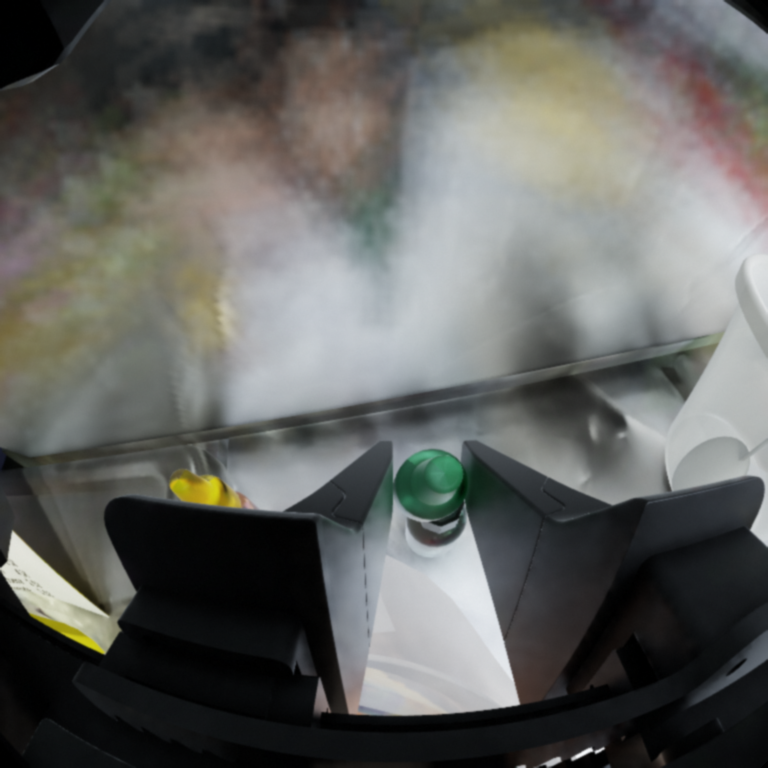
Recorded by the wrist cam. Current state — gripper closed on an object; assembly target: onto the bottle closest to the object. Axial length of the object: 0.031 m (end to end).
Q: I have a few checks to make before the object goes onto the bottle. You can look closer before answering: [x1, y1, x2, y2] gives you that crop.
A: [350, 390, 530, 570]
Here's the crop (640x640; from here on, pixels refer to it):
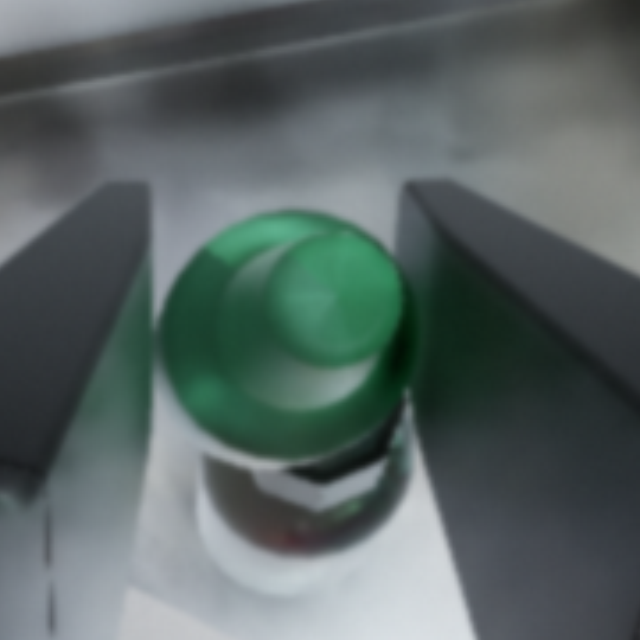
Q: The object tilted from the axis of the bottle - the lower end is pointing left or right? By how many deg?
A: Left, 5.5 degrees
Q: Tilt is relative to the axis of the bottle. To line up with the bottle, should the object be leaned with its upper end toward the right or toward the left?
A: Its upper end should be leaned toward the left.
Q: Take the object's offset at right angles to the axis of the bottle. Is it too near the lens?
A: No
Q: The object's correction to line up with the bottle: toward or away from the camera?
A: Toward
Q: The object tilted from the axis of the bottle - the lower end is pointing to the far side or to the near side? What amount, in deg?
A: Far side, 11.4 degrees
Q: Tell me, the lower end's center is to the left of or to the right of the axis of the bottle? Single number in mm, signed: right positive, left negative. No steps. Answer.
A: -4.7
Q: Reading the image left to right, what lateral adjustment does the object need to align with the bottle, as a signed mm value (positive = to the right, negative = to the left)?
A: +4.7 mm
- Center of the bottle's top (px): [320, 402]
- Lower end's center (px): [271, 352]
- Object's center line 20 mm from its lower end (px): [295, 316]
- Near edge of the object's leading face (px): [259, 471]
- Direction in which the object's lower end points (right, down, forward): [0.02, 0.40, 0.92]
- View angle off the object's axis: 8.8 degrees
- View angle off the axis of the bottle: 17.0 degrees
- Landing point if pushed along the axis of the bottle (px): [270, 391]
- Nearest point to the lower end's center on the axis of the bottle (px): [325, 363]
